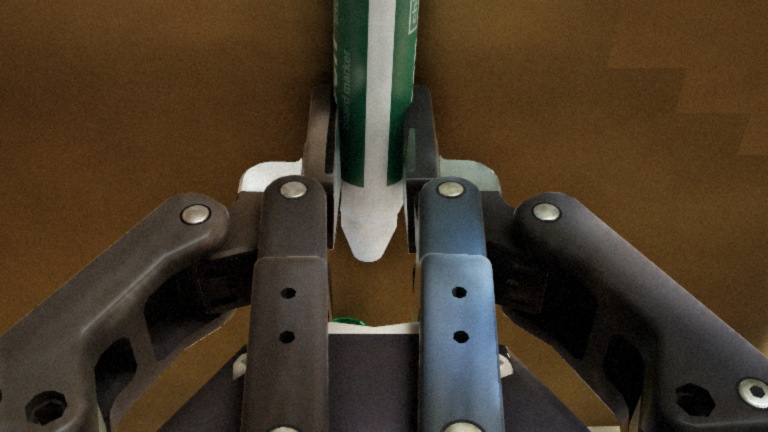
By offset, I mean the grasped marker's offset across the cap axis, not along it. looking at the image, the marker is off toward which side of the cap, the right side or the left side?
the right side
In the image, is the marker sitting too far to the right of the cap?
Yes
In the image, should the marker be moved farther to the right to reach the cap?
No
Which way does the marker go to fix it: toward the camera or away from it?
Toward the camera, 2.2 mm.
